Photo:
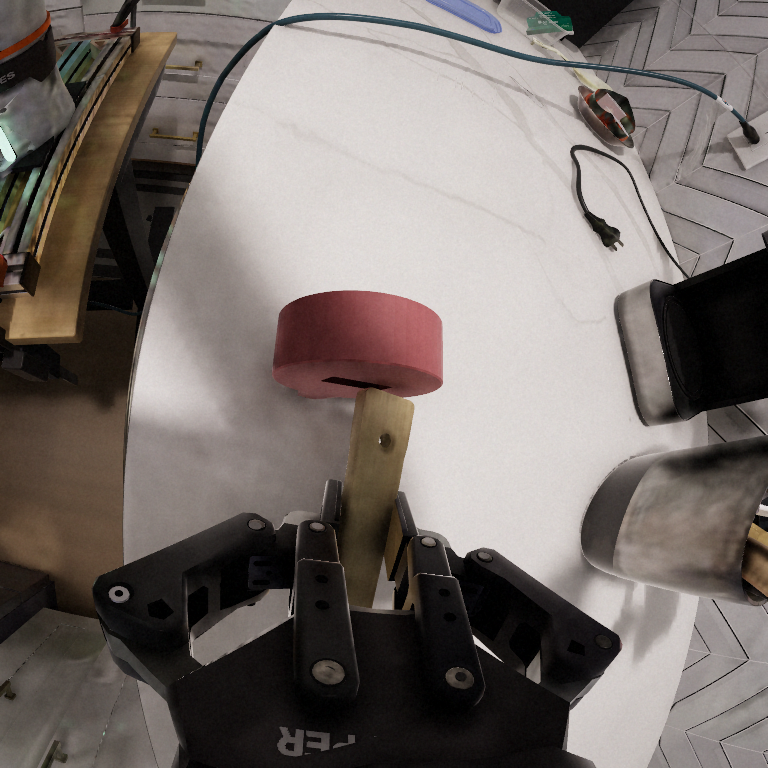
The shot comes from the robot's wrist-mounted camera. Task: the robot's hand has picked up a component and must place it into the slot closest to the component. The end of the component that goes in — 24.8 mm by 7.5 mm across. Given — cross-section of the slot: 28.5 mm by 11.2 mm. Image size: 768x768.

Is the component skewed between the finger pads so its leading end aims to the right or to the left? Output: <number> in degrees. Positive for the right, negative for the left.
-0.6

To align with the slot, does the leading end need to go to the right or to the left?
left

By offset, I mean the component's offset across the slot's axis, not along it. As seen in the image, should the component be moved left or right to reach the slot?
Left

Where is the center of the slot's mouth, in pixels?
(357, 384)

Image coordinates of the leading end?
(387, 394)

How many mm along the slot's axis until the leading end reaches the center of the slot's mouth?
3 mm

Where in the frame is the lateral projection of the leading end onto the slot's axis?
(356, 392)

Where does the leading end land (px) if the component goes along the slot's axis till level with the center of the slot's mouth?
(387, 386)

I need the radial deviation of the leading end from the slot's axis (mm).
13 mm
